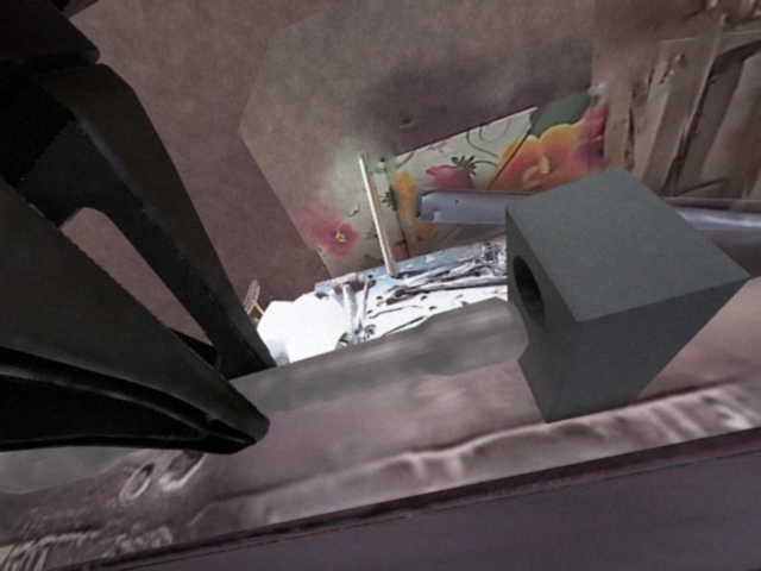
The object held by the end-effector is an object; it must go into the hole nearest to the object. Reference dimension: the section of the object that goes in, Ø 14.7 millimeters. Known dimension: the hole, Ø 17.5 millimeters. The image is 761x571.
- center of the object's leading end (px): (519, 323)
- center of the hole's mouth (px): (527, 291)
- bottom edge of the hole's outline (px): (541, 328)
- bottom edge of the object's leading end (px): (528, 350)
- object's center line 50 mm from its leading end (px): (321, 378)
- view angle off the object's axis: 79°
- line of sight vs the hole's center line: 76°
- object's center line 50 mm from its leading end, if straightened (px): (320, 377)
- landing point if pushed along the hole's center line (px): (538, 318)
